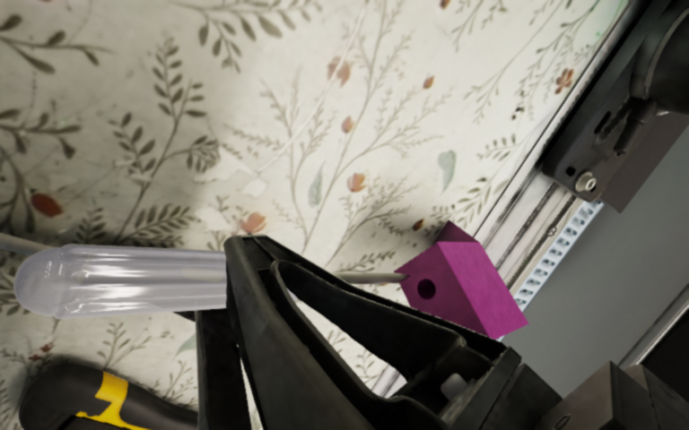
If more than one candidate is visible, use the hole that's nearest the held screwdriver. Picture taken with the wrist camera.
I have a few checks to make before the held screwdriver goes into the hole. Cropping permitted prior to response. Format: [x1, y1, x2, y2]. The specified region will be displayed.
[370, 210, 470, 310]
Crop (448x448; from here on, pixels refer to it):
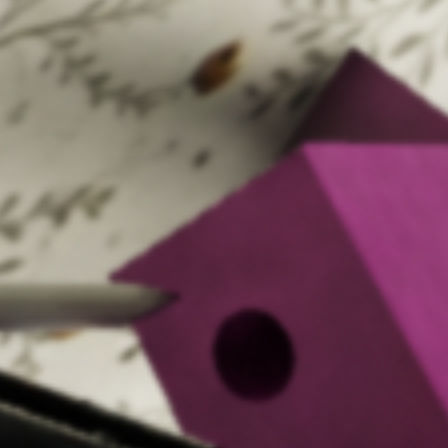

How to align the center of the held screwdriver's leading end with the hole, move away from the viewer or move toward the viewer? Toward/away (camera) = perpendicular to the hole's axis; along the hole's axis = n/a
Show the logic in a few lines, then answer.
Leading end at [163, 305], hole at [253, 355]
Gap along the axis ≈ 11.2 mm
Pushed straight in, it lands at [218, 299]
Its miss has a component of 24.9 px away from the viewer
Scale that way ≈ 7.61 px/mm
Offset = 24.9 / 7.61 = 3.3 mm
Answer: toward

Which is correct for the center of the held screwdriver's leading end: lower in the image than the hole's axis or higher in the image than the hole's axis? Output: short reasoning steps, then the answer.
Leading end at [163, 305], hole at [253, 355]
Gap along the axis ≈ 11.2 mm
Pushed straight in, it lands at [218, 299]
Its miss has a component of 59.6 px toward the top of the picture
Scale that way ≈ 9.02 px/mm
Offset = 59.6 / 9.02 = 6.6 mm
Answer: higher

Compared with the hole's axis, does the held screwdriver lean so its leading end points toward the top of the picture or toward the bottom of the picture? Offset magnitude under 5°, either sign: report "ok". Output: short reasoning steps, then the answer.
Leading end at [163, 305]
20 mm back along its center line: [55, 306]
If it were straight, that would be at [51, 318]
The difference has a component of 10.6 px toward the top of the picture
At about 10.1 px/mm, that's 10.6 / 10.1 = 1.0 mm
Its tail end leans asin(1.0 / 20) = 3° that way, so its leading end points toward the bottom of the picture
Answer: ok
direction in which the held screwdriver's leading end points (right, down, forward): [0.67, 0.12, 0.74]
